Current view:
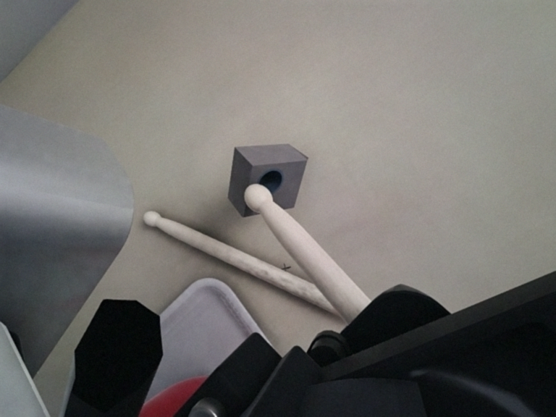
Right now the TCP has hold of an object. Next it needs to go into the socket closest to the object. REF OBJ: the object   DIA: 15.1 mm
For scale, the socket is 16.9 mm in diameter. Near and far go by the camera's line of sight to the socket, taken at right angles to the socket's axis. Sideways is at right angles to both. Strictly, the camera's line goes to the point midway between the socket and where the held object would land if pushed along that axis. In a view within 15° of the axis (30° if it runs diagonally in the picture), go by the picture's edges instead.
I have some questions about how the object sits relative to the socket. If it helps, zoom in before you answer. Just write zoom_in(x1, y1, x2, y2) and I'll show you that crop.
zoom_in(170, 150, 300, 280)
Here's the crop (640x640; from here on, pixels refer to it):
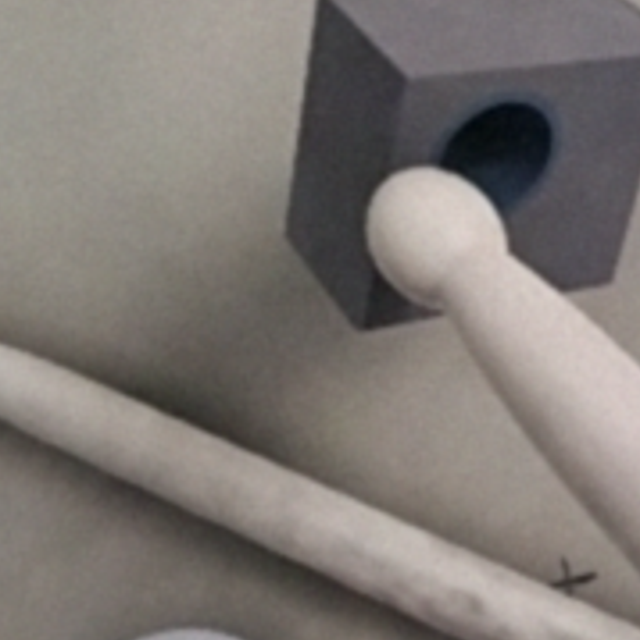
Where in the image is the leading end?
(393, 190)
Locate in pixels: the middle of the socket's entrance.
(495, 159)
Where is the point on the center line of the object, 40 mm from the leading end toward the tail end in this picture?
(585, 407)
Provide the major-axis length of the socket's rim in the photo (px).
132 px
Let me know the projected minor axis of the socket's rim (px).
92 px
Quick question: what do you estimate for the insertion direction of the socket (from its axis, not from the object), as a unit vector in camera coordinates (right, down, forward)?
[-0.51, -0.57, 0.64]
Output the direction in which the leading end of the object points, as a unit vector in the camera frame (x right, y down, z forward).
[-0.57, -0.62, 0.54]
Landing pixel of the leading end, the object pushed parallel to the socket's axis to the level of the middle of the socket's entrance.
(382, 177)
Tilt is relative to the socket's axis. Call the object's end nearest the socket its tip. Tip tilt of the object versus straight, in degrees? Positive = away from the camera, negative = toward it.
-7°
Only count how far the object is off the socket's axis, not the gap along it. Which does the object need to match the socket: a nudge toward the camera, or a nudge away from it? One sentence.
It needs a nudge away from the camera.
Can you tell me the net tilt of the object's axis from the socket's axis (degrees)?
7°
